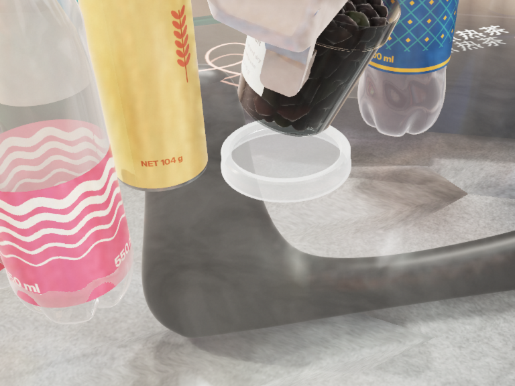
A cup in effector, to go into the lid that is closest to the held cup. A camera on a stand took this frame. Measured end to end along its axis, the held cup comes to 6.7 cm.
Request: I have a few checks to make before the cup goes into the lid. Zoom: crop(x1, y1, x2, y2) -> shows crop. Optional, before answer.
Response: crop(190, 10, 420, 240)
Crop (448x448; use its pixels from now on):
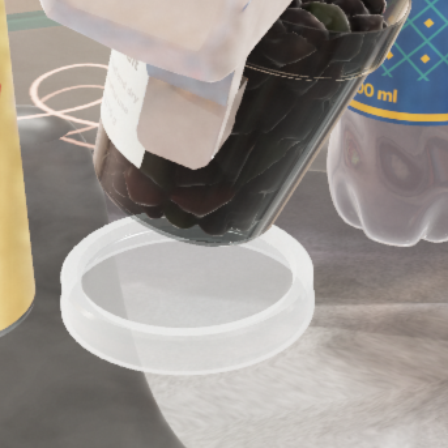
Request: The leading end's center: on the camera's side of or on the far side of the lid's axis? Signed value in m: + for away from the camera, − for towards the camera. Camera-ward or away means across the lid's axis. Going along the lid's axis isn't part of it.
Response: 0.0028
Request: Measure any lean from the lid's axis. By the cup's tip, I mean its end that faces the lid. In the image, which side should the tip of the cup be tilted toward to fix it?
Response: Right
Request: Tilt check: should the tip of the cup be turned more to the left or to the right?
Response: right
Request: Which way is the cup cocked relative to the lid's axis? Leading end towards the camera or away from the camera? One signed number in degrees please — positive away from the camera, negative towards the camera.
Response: 8
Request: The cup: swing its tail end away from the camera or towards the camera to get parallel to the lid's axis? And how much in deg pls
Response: 8° away
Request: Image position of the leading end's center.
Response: (184, 185)
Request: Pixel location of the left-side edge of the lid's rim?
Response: (77, 269)
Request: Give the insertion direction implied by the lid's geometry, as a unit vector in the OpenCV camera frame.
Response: [0.04, 0.81, 0.58]
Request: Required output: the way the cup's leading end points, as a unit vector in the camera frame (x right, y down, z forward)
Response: [-0.28, 0.69, 0.67]
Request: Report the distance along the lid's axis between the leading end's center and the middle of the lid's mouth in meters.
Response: 0.0233 m
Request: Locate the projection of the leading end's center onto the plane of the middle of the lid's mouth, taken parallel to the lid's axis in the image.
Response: (186, 261)
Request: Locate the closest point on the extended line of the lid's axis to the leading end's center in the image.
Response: (184, 190)
